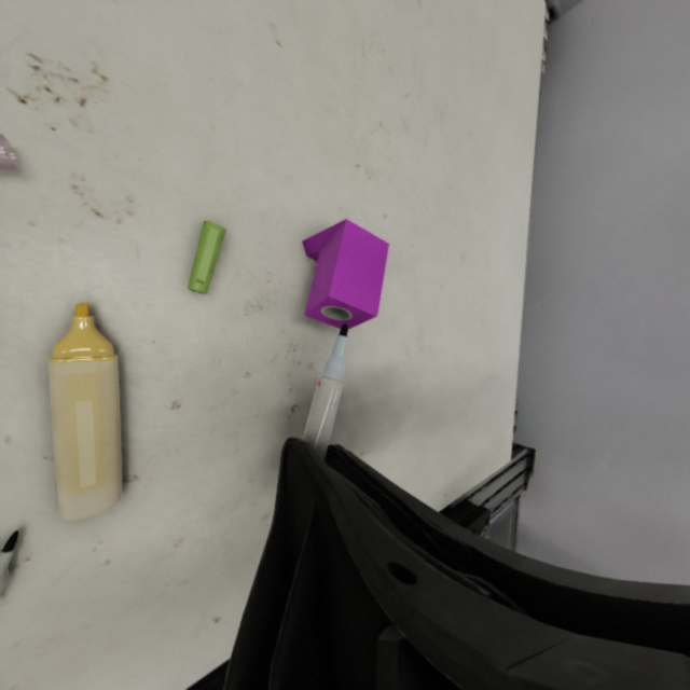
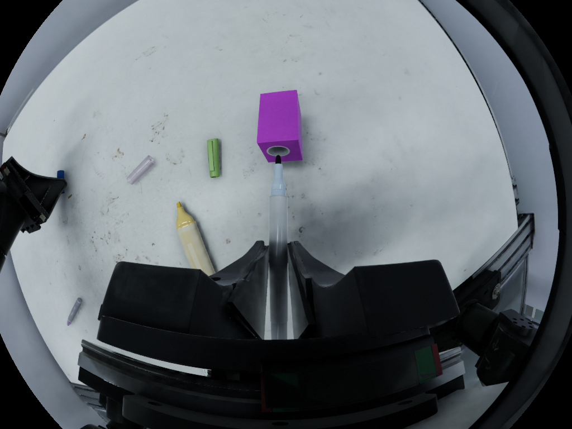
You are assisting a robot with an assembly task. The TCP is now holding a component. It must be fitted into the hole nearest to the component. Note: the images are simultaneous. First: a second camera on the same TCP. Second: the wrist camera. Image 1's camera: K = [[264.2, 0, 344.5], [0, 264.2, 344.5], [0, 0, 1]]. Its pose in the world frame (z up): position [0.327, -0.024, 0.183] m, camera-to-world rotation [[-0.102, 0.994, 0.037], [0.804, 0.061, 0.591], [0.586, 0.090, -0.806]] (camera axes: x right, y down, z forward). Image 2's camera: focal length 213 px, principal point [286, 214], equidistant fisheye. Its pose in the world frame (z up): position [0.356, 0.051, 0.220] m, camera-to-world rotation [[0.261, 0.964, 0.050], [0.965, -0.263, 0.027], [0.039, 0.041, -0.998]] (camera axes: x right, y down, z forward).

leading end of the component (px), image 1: [345, 324]
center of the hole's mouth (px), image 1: [336, 313]
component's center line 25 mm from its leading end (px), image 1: [334, 368]
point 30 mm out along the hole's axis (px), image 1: [326, 362]
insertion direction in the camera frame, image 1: [0.18, -0.94, 0.30]
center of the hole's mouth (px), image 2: [278, 151]
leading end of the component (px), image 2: [278, 155]
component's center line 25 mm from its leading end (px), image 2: [278, 188]
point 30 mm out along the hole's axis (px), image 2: [277, 186]
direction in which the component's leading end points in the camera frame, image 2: [0.00, -1.00, 0.07]
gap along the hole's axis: 8.6 mm
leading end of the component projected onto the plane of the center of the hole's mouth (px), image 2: [278, 144]
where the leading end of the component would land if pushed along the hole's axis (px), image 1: [348, 309]

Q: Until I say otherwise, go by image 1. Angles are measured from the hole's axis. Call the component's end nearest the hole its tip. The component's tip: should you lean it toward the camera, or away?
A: away

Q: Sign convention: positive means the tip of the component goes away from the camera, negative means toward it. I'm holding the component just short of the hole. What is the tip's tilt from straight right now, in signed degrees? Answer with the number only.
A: -5

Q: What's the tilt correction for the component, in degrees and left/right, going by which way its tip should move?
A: 3° left

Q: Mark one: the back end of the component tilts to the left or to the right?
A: left

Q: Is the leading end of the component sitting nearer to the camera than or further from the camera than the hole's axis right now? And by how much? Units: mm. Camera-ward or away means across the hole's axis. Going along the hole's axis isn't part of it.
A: 8.7 mm nearer

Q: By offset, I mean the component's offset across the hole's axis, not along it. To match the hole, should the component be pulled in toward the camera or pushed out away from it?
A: Pushed out

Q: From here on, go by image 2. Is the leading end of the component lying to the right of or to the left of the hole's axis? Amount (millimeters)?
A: 0.1 mm right
